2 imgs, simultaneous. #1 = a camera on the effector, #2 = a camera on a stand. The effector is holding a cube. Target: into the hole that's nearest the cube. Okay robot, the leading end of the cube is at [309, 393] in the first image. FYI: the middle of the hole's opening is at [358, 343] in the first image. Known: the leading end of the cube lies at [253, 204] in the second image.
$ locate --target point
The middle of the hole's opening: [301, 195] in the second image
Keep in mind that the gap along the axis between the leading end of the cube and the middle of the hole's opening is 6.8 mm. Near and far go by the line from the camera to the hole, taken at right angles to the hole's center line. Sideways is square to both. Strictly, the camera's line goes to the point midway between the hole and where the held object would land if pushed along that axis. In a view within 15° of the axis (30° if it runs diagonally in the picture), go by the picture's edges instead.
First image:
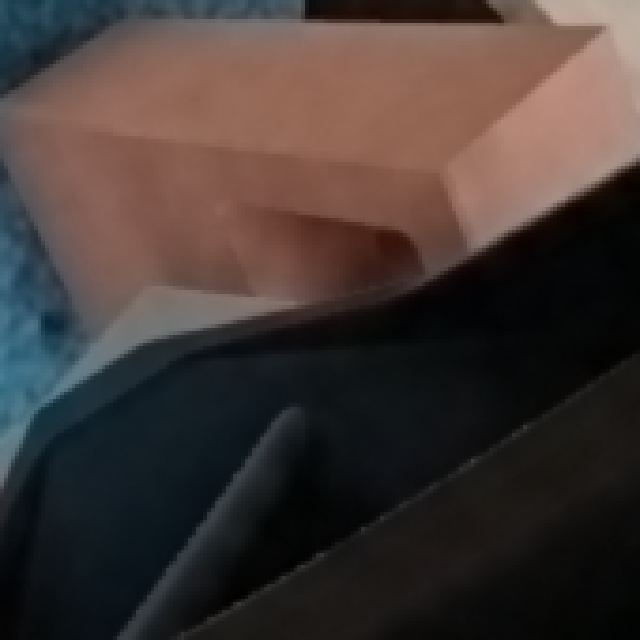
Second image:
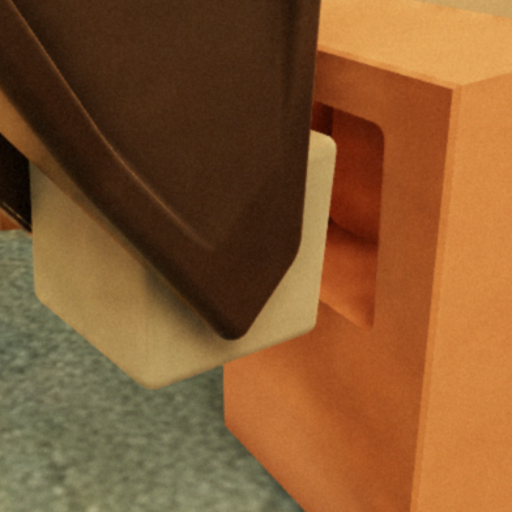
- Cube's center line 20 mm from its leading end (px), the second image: [112, 240]
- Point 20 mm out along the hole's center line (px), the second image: [154, 237]
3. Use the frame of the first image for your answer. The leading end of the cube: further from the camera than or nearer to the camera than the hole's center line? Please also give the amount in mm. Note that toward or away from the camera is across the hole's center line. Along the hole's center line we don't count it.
Nearer, 1 mm
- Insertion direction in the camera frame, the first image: [0.71, -0.45, 0.54]
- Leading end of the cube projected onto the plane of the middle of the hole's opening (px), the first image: [365, 345]
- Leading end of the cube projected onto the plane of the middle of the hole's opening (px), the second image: [302, 190]
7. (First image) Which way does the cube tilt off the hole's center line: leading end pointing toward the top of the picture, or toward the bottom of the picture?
Up
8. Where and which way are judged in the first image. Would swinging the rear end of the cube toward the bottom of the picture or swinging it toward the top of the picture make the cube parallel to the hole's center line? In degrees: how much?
Up, 11 degrees
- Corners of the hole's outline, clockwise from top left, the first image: [210, 197], [409, 229], [514, 493], [317, 434]
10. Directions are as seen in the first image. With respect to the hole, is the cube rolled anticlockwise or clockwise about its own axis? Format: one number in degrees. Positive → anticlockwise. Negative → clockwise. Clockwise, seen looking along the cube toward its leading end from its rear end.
0
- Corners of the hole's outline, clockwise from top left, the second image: [239, 71], [386, 127], [372, 336], [241, 244]
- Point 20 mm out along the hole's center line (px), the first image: [188, 487]
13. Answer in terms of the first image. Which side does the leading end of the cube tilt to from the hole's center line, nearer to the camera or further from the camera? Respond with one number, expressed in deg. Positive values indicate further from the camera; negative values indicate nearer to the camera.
0
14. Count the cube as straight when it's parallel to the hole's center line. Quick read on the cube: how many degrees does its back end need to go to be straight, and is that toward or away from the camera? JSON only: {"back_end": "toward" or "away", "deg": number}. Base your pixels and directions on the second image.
{"back_end": "away", "deg": 10}
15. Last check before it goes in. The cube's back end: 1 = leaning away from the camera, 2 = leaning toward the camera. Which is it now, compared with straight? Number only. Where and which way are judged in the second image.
2
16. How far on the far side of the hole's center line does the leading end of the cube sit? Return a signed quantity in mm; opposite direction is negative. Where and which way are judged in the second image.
0
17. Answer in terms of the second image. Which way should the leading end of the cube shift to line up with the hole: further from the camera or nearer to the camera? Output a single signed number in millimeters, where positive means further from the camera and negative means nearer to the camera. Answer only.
0
